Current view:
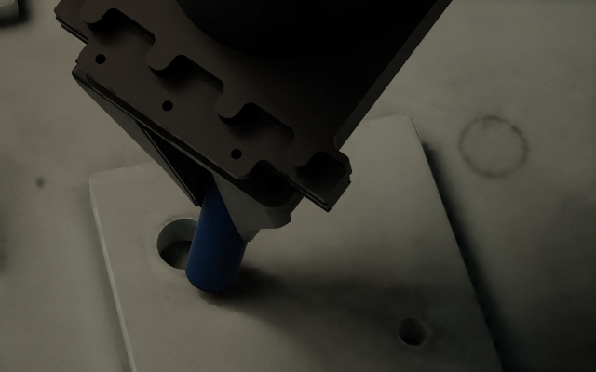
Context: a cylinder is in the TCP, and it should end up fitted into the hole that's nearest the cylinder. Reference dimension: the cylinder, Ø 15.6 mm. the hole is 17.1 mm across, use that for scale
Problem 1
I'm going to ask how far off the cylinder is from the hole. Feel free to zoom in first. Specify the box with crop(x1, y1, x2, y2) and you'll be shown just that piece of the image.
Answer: crop(110, 162, 320, 372)
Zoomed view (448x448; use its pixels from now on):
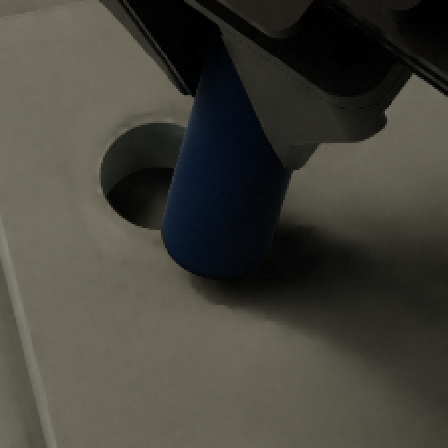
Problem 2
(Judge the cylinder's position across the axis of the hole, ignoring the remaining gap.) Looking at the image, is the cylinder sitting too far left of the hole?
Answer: No
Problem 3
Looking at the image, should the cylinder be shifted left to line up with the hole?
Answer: Yes
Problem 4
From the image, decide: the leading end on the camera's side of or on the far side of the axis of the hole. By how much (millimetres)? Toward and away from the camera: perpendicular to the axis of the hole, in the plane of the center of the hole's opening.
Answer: 10.9 mm to the camera's side
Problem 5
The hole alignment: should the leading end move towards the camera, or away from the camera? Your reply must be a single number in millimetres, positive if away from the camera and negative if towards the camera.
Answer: 10.9
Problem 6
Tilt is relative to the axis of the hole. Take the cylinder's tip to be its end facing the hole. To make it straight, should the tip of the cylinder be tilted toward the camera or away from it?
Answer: The tip should be tilted 9° away from the camera.
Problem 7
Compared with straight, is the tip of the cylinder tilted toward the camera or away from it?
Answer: The tip is tilted 9° toward the camera.
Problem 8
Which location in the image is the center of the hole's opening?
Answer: [161, 175]
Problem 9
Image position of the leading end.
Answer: [214, 235]
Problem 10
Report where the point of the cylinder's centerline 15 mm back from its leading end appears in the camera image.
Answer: [233, 173]
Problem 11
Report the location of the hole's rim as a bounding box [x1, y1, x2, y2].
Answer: [101, 122, 222, 228]
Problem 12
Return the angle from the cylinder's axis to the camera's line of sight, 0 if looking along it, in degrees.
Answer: 37
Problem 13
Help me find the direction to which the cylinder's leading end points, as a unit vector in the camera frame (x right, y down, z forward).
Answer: [-0.21, 0.61, 0.76]
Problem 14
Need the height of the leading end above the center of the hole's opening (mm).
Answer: 3.4
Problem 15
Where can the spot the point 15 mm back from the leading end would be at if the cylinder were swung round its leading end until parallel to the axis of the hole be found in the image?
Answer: [218, 185]
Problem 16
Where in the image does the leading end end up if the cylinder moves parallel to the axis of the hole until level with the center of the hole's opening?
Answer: [213, 246]
